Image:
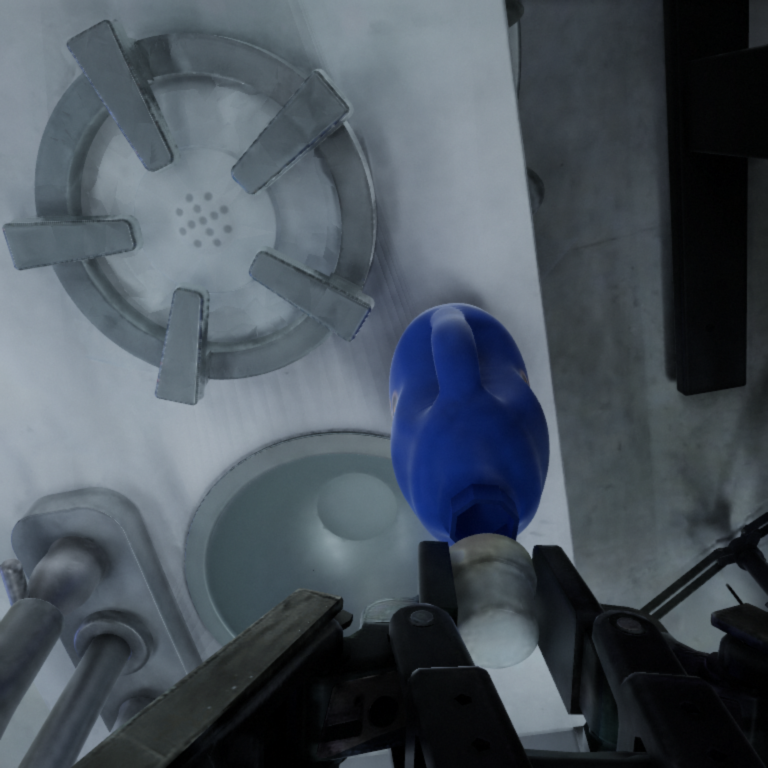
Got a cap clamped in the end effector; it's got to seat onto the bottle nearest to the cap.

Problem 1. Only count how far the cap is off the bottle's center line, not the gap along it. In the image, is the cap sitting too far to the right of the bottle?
No
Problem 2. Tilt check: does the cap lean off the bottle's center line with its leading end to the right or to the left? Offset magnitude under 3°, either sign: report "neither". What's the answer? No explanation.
neither
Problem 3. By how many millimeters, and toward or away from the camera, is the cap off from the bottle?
3.8 mm away from the camera.
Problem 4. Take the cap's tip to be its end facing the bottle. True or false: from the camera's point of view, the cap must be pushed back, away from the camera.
False
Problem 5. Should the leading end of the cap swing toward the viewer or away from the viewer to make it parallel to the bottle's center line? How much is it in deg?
1° away
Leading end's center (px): (485, 571)
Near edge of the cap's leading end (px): (477, 532)
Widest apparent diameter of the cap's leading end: 96 px
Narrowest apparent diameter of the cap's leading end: 76 px
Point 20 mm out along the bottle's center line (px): (493, 576)
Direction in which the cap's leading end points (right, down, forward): [0.03, -0.40, 0.92]
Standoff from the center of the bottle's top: 13.0 mm
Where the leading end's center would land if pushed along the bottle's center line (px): (479, 540)
